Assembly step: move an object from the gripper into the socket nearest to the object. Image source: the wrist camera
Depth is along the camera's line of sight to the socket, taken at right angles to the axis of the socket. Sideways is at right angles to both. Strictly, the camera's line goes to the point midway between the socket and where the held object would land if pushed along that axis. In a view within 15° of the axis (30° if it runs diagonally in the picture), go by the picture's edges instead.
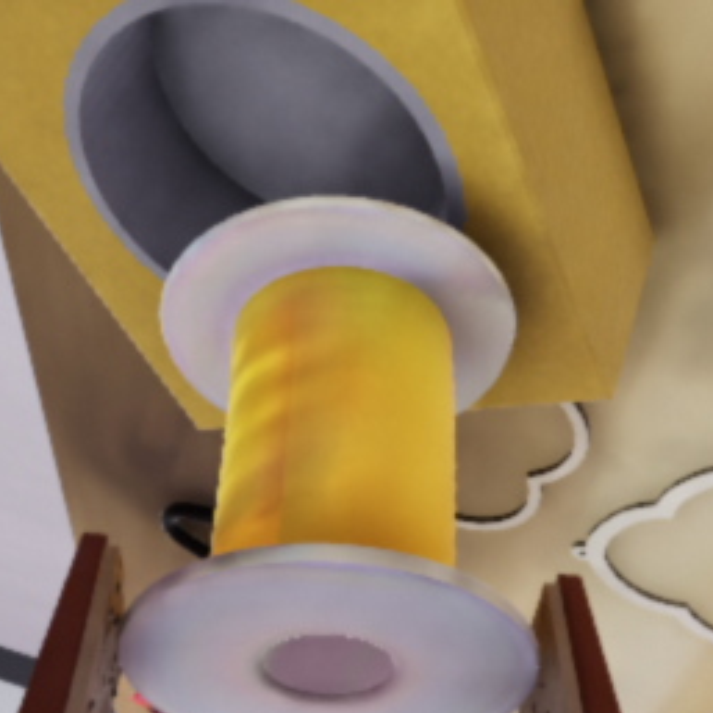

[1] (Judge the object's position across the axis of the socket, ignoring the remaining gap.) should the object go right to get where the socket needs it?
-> no
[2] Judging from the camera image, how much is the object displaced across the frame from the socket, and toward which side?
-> 23 mm toward the right
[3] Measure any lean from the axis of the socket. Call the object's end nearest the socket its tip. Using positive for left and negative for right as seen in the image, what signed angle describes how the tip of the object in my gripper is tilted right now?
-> 15°
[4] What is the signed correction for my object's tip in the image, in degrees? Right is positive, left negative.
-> 15°
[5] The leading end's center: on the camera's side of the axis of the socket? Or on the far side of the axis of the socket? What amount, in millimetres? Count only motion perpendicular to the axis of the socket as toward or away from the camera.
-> 6 mm to the far side
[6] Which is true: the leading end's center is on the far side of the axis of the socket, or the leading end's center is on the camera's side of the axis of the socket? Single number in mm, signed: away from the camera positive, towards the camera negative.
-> 6
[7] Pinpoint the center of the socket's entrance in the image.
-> (260, 187)
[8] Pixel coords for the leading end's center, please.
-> (338, 328)
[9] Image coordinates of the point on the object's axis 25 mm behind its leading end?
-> (331, 444)
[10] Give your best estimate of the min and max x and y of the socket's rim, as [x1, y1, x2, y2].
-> [79, 3, 446, 328]
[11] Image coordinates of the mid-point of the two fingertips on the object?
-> (328, 615)
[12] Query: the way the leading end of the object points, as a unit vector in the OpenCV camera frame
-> [0.03, -0.85, 0.52]
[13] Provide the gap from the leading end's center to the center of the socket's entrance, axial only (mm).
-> 15
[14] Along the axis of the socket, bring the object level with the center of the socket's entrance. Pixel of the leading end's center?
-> (364, 270)
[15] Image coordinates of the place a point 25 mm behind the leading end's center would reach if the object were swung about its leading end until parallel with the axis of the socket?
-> (289, 436)
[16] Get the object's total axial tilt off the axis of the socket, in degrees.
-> 16
